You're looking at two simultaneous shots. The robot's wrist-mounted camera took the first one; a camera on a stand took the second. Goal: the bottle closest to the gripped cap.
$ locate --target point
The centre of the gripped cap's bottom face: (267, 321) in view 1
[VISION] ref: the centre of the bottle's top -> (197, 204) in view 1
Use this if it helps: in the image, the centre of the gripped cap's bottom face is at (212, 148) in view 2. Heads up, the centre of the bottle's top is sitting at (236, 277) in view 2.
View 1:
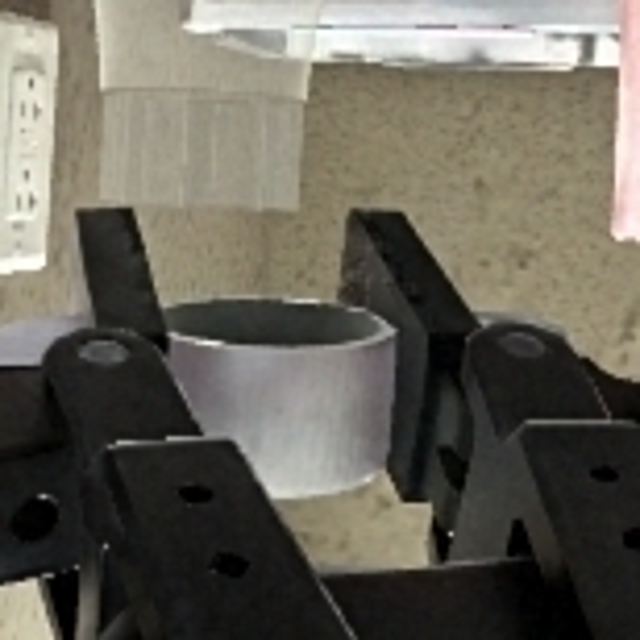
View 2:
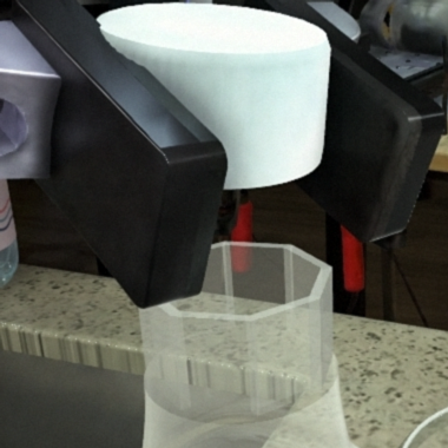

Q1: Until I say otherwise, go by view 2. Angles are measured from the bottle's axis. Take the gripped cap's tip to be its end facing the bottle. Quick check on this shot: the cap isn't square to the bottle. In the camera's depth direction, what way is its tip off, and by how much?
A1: Away from the camera, 3°
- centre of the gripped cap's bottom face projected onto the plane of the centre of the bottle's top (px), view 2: (218, 234)
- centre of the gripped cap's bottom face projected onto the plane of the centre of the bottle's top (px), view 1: (274, 212)
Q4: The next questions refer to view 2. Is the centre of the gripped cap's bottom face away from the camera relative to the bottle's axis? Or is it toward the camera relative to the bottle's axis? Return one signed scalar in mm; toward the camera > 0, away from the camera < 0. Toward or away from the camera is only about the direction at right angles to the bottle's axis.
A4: -15
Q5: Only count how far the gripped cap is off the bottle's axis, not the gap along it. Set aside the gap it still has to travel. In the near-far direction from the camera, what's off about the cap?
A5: It's too far from the camera.
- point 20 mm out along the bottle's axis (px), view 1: (186, 363)
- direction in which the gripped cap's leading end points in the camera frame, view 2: [-0.10, 0.88, 0.46]
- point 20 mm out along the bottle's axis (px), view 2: (226, 124)
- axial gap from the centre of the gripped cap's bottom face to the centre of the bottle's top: 13 mm
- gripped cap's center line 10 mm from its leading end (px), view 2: (213, 76)
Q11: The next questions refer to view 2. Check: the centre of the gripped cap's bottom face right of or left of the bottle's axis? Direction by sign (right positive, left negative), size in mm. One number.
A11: -2
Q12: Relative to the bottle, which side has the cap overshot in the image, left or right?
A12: Left
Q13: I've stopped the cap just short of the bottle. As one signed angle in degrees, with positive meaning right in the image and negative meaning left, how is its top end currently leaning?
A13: 5°
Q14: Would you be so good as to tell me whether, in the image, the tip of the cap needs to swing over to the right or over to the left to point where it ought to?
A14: It needs to swing 5° over to the right.
